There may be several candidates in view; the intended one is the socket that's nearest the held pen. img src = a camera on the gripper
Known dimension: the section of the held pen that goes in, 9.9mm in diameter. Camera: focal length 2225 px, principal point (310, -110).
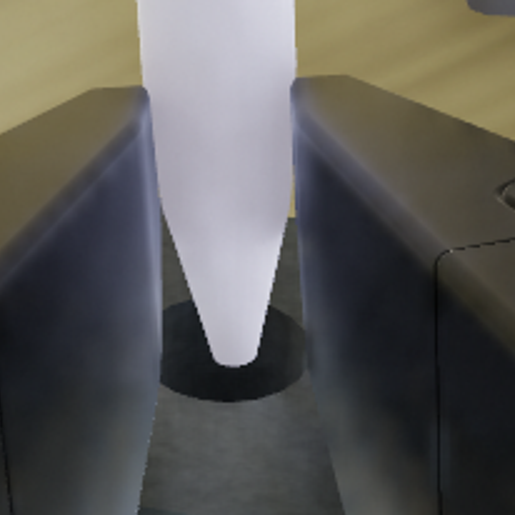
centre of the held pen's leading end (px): (234, 353)
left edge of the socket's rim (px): (136, 343)
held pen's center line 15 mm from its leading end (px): (224, 163)
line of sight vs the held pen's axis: 55 deg
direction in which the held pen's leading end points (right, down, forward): [0.03, 0.92, 0.39]
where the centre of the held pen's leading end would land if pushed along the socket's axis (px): (233, 380)
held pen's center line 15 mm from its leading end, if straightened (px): (245, 167)
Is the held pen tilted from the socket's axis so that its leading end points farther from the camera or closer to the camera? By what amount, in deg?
2 deg closer
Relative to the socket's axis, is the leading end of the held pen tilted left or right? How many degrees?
5 deg right
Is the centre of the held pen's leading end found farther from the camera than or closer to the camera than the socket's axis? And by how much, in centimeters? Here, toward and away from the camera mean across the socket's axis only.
0.37 cm closer
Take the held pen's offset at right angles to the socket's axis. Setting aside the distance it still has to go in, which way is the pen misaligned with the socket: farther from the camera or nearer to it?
Nearer
